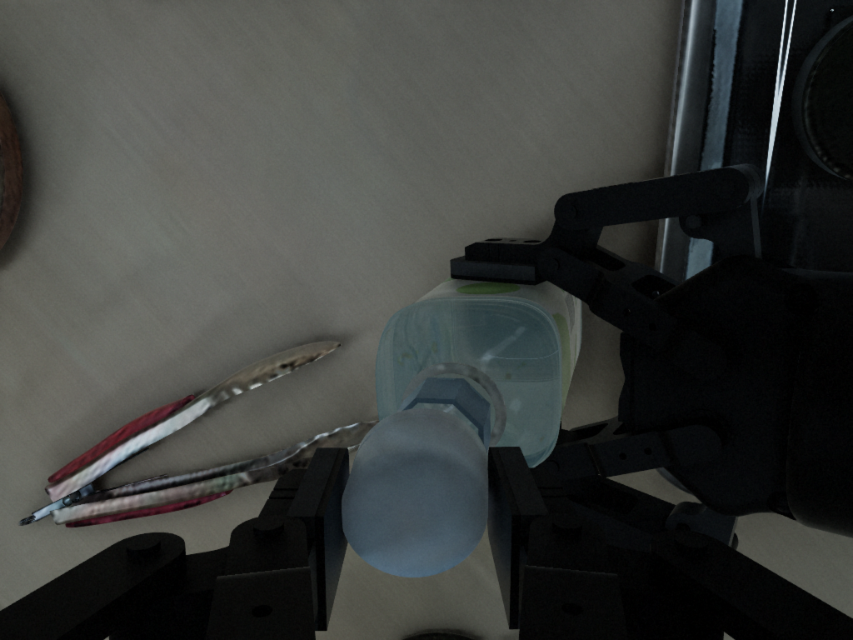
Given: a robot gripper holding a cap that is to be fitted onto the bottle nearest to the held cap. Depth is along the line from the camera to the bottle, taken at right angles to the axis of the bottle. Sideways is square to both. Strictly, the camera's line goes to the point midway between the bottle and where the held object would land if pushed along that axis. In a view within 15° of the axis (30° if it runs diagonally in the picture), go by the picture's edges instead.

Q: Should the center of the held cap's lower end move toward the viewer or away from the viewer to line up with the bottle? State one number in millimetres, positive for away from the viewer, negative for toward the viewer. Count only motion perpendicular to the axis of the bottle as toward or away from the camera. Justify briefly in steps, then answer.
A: Leading end at [421, 469], bottle at [437, 443]
Gap along the axis ≈ 21.8 mm
Pushed straight on, it lands at [437, 432]
Its miss has a component of 10.6 px toward the viewer
Scale that way ≈ 3.36 px/mm
Offset = 10.6 / 3.36 = 3.2 mm
Final answer: 3.2

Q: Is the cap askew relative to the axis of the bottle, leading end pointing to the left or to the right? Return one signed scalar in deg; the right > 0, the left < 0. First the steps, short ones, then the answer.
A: Leading end at [421, 469]
20 mm back along its center line: [422, 517]
If it were straight, that would be at [402, 512]
The difference has a component of 19.7 px to the right
At about 4.78 px/mm, that's 19.7 / 4.78 = 4.1 mm
Its tail end leans asin(4.1 / 20) = 12° that way, so its leading end points to the left
Final answer: -12

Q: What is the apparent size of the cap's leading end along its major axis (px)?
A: 134 px

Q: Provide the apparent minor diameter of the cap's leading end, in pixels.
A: 119 px

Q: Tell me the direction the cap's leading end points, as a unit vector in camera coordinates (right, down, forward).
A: [-0.01, -0.30, 0.96]

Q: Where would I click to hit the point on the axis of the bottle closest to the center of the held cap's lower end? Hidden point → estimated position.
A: [420, 481]
